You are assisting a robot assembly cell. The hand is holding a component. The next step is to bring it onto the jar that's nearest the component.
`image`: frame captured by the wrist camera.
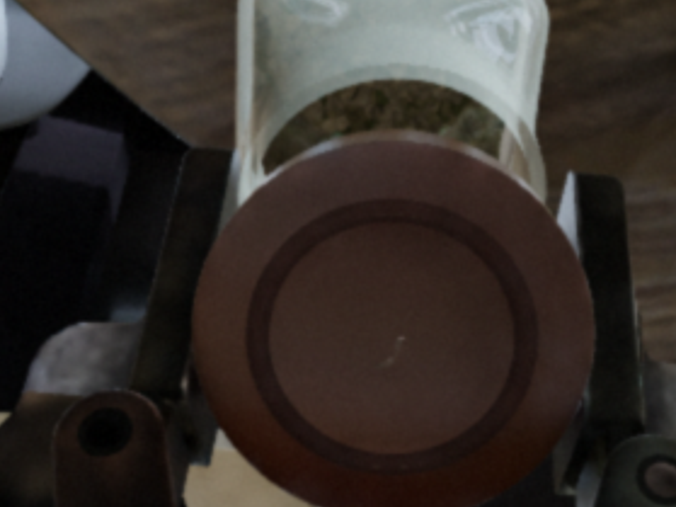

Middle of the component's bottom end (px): (392, 309)
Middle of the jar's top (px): (392, 202)
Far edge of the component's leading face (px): (404, 479)
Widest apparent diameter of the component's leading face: 367 px
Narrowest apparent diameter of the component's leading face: 347 px
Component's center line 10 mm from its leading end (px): (390, 335)
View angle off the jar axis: 34°
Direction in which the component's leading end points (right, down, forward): [0.06, -0.22, 0.97]
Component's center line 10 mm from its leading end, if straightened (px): (396, 365)
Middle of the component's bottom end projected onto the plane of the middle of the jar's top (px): (387, 253)
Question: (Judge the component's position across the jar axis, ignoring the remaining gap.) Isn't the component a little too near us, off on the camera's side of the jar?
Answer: No
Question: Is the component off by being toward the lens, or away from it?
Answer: Away from the lens, 8 mm.
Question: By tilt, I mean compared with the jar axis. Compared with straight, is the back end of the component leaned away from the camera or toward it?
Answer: Toward the camera
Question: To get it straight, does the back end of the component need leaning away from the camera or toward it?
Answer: Away from the camera
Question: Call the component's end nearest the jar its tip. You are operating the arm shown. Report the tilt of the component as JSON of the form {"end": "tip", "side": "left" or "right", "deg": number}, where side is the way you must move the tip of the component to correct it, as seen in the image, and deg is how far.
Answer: {"end": "tip", "side": "left", "deg": 2}
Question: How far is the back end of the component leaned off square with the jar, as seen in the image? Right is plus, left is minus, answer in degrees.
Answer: -2°
